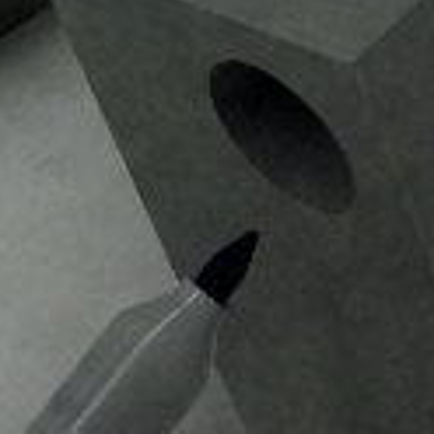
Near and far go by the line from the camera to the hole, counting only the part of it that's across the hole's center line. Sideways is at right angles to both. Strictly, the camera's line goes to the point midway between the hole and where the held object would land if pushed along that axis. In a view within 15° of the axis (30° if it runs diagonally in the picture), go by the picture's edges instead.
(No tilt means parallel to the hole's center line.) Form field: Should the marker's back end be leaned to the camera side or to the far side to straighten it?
The back end should be leaned 31.9° to the camera side.
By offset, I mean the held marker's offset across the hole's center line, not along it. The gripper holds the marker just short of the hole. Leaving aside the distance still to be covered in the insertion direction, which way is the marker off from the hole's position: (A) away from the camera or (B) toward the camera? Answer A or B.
A
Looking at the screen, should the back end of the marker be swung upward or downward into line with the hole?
upward
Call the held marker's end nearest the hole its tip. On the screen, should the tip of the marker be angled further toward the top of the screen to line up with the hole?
No
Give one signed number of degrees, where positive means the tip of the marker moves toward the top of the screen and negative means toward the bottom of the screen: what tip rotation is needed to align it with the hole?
-7.8
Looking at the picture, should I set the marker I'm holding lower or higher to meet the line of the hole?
higher
